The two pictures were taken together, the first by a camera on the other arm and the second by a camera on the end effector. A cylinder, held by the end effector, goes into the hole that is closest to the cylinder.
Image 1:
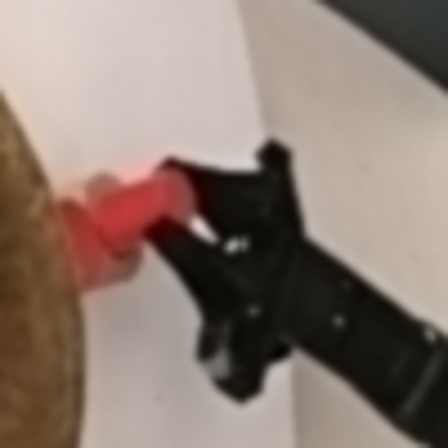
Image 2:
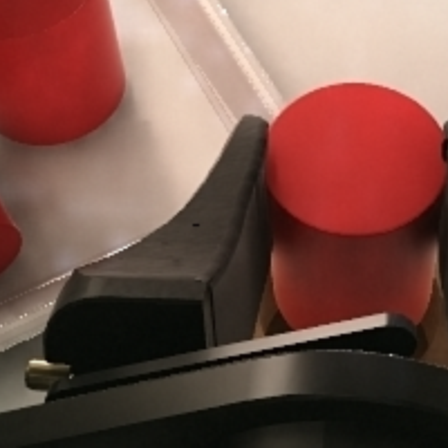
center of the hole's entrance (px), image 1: (115, 226)
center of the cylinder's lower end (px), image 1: (114, 220)
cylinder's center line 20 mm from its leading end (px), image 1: (140, 212)
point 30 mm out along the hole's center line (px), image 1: (154, 212)
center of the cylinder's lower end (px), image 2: (352, 281)
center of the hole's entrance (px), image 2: (348, 300)
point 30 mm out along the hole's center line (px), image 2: (352, 230)
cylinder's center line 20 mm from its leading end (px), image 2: (353, 235)
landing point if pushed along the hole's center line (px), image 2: (351, 286)
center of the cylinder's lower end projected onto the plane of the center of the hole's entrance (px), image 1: (112, 221)

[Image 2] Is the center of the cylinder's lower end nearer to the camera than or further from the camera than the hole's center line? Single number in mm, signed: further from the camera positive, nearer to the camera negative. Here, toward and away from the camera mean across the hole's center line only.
3.6

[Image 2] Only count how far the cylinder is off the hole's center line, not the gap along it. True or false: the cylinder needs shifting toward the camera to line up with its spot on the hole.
True

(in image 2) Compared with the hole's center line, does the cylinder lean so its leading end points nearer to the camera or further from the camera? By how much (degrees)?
0°

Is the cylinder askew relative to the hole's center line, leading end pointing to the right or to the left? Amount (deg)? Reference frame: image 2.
1° right

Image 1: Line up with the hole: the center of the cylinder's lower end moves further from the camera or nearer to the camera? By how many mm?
2.1 mm further

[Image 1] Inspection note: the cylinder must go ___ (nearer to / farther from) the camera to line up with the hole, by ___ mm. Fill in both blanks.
Farther from, 2.1 mm
